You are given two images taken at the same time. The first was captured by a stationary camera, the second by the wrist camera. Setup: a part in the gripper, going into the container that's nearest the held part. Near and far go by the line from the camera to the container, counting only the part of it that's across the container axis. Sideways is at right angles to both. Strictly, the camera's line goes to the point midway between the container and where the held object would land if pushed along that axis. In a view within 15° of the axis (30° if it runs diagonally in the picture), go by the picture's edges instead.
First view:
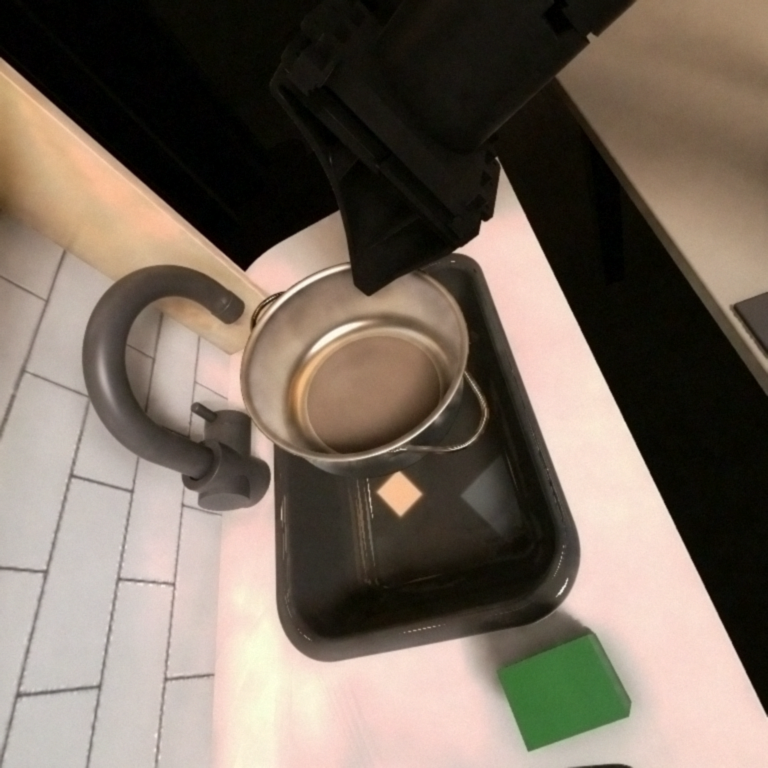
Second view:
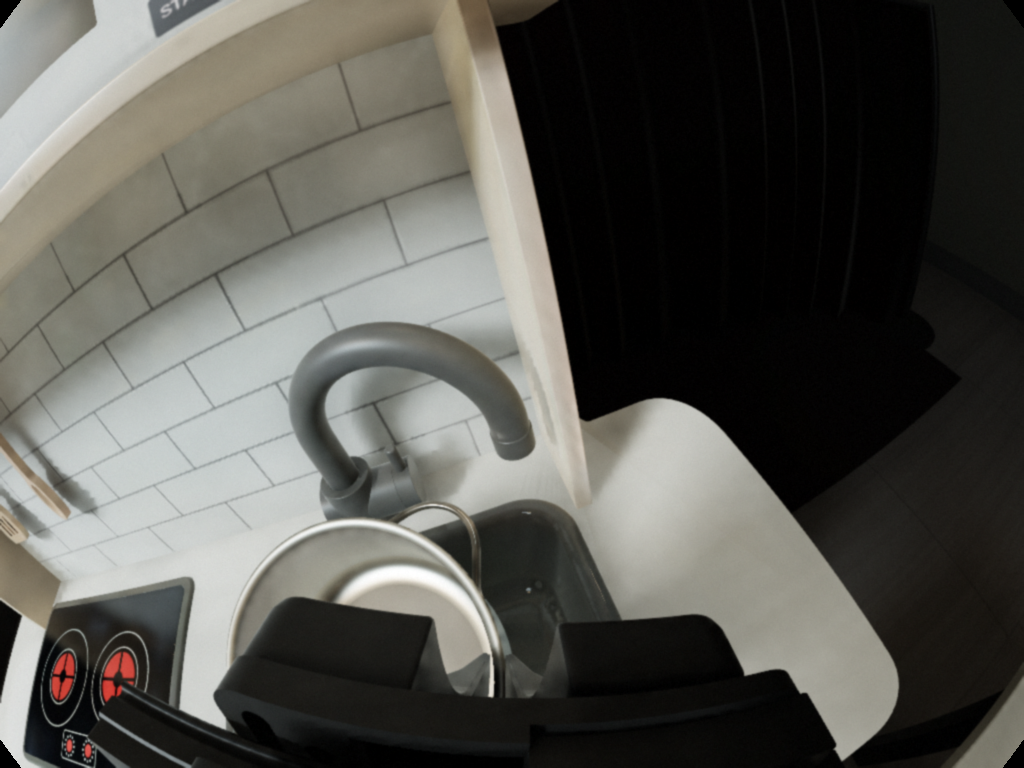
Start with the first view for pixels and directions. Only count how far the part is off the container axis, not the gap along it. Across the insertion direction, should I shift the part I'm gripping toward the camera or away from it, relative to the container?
I should shift it toward the camera.

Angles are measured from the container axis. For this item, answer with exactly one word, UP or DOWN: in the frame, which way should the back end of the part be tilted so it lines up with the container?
DOWN

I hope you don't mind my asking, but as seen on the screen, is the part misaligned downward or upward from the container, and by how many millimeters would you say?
Upward, 11.2 mm

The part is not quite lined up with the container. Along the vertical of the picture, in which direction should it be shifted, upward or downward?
Downward

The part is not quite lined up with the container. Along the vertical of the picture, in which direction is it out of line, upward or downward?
Upward

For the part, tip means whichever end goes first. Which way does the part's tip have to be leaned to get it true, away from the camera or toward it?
Toward
